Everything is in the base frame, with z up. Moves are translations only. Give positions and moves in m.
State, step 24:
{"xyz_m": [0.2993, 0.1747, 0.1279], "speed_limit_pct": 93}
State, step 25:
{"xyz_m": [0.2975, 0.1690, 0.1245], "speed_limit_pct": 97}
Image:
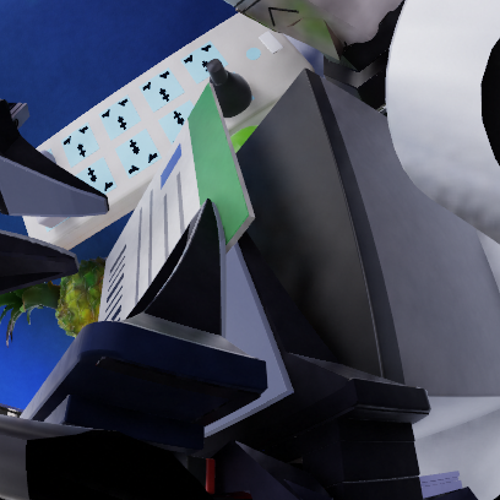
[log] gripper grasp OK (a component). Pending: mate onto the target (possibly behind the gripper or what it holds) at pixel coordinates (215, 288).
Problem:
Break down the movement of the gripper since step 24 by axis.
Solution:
[-0.0018, -0.0057, -0.0034]
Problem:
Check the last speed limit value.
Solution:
97%
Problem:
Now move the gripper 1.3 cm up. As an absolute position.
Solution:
[0.2975, 0.1690, 0.1375]
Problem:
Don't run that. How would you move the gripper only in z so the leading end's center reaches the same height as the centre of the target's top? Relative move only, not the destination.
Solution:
[0.0000, 0.0000, -0.0279]
